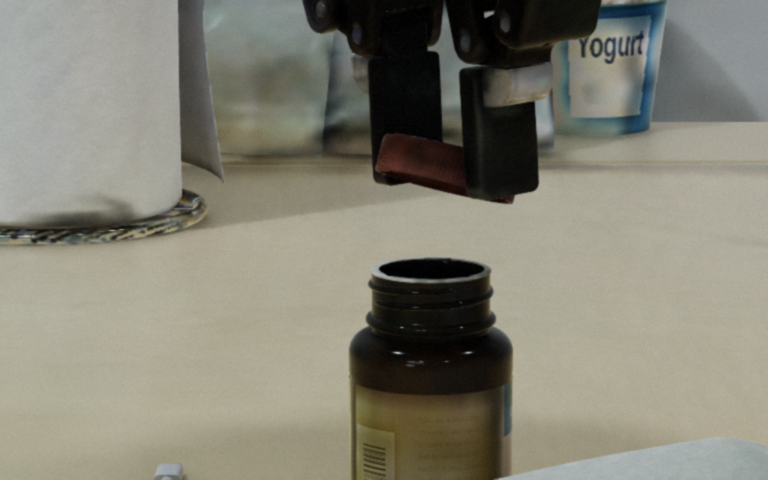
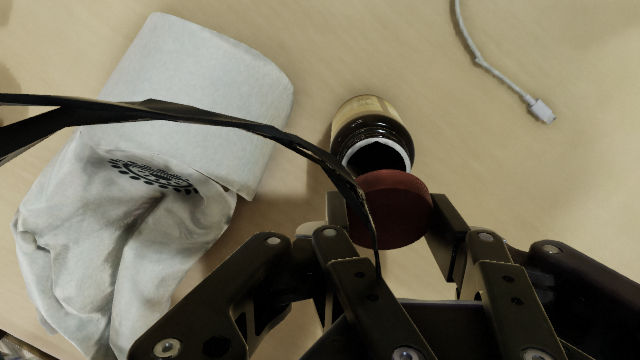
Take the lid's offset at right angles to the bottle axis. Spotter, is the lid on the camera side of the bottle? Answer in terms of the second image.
No

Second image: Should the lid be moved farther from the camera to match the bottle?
No

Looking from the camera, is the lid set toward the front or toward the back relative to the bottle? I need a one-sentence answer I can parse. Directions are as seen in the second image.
It is set toward the back.

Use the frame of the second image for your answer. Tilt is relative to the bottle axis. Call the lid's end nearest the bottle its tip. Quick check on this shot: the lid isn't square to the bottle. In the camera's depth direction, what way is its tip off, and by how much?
Toward the camera, 19°

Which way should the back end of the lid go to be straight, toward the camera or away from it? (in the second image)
Toward the camera, by 19°.

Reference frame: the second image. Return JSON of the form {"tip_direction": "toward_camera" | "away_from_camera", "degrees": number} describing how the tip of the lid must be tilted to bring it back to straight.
{"tip_direction": "away_from_camera", "degrees": 19}
